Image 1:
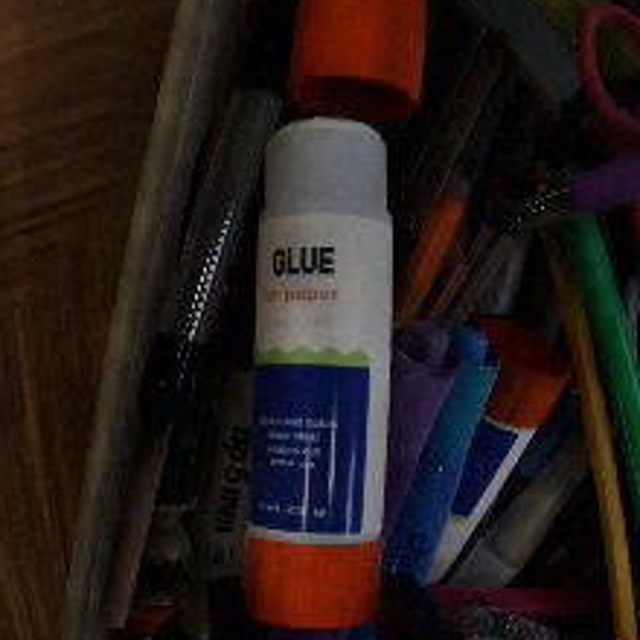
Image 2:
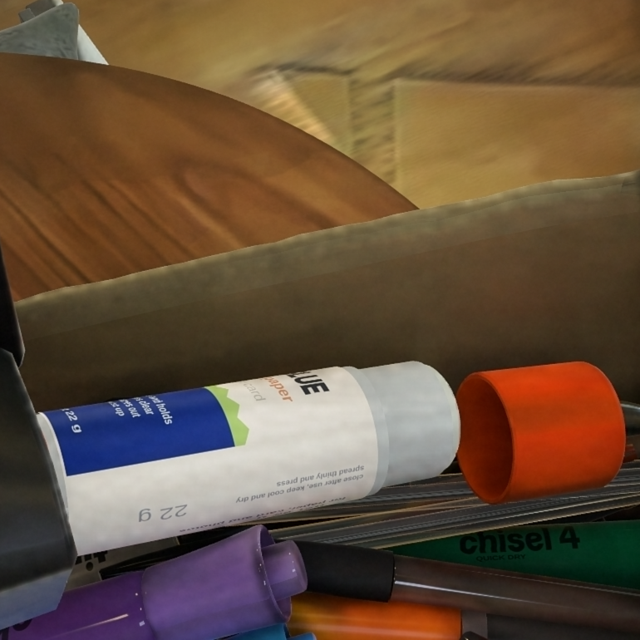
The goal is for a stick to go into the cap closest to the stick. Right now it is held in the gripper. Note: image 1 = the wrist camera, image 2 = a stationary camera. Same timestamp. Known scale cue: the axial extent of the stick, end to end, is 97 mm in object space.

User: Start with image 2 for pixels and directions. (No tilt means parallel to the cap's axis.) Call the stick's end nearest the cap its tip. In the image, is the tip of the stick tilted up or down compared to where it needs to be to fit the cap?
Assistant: up
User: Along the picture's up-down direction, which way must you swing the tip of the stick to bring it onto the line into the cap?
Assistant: Downward
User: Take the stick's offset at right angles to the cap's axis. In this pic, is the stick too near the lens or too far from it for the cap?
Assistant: Too far
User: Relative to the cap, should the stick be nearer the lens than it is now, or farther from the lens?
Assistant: Nearer
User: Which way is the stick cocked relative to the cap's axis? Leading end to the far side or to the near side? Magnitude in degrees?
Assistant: far side, 6 degrees
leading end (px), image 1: (326, 134)
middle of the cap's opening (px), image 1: (353, 100)
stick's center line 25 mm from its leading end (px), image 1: (327, 252)
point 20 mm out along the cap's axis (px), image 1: (344, 189)
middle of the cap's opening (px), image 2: (482, 438)
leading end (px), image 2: (433, 417)
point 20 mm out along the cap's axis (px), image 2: (392, 449)
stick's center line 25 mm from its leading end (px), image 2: (323, 434)
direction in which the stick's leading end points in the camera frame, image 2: [0.90, -0.10, 0.43]
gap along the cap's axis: 10 mm
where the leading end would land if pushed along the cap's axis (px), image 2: (475, 412)
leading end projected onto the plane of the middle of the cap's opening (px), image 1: (330, 92)
